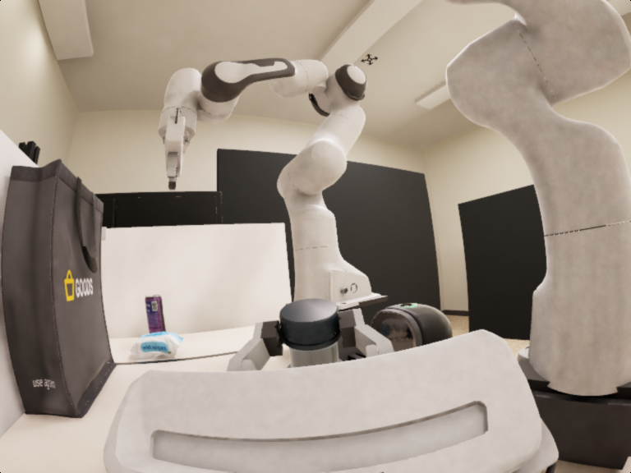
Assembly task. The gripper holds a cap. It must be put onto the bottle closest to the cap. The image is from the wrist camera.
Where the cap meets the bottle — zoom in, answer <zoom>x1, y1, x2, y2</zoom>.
<zoom>250, 260, 360, 370</zoom>
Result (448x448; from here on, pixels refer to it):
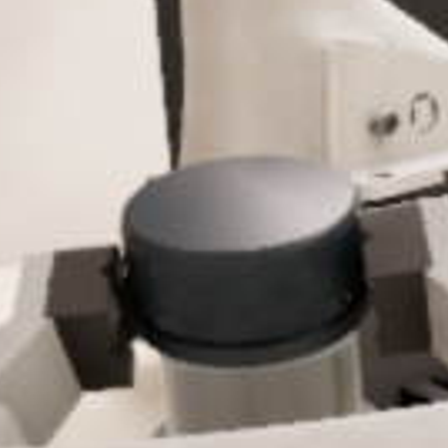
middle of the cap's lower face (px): [250, 303]
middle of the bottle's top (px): [257, 339]
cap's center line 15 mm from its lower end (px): [241, 222]
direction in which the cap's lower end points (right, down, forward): [0.09, 0.98, 0.16]
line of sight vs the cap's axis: 60.2°
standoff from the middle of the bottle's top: 6.4 mm
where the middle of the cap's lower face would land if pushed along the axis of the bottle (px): [254, 340]
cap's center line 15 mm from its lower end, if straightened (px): [241, 214]

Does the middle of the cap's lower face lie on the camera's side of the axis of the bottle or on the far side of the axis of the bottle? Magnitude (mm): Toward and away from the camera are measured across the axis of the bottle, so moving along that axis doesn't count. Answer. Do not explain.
camera's side, 0.3 mm

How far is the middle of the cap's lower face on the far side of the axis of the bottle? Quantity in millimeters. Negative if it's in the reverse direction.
-0.3

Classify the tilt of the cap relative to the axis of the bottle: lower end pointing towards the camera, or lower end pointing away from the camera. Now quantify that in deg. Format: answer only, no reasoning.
away, 14.9°

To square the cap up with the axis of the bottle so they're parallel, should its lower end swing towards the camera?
yes
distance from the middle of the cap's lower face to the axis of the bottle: 0.5 mm
